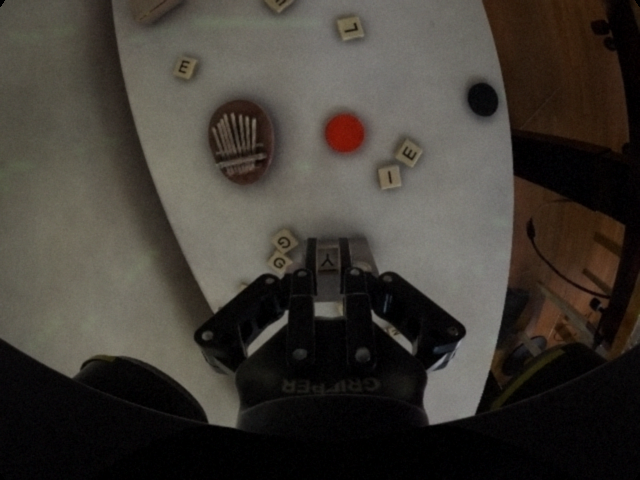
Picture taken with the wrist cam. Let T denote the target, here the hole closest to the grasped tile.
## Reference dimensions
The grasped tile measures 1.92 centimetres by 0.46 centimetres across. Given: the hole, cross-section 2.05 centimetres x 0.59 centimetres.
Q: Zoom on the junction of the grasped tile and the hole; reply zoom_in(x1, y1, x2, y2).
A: zoom_in(290, 200, 390, 300)
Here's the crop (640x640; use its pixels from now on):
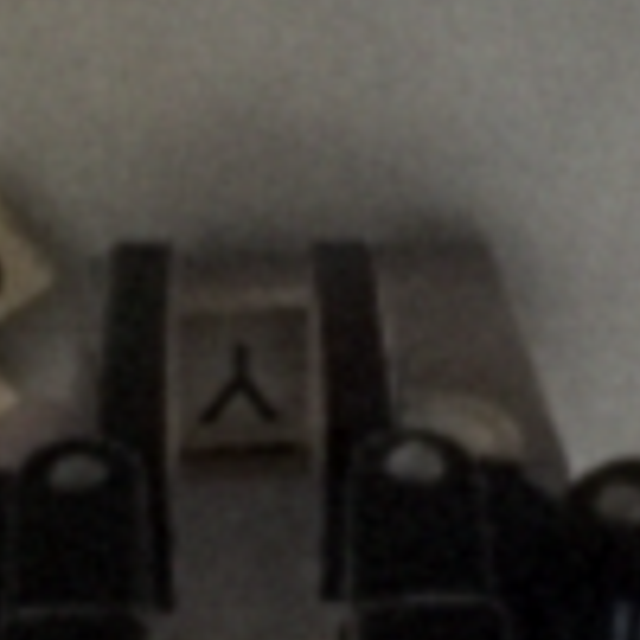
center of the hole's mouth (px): (209, 444)
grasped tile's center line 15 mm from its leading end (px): (234, 332)
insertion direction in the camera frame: [0.06, 0.91, 0.41]
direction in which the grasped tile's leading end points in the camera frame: [0.02, 0.85, 0.52]
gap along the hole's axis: 1.1 mm
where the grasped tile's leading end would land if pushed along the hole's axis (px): (235, 445)
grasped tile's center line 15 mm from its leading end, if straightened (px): (229, 323)

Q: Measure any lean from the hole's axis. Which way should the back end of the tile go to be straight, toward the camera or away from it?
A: Away from the camera, by 7°.

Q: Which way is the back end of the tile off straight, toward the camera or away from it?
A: Toward the camera, by 7°.

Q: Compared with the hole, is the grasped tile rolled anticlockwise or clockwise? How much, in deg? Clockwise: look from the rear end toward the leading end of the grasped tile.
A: anticlockwise, 6°

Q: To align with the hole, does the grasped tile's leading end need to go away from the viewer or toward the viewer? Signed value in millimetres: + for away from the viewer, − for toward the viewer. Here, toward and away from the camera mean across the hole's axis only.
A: 0.4

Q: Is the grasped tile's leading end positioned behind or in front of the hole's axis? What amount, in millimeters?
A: in front, 0.4 mm
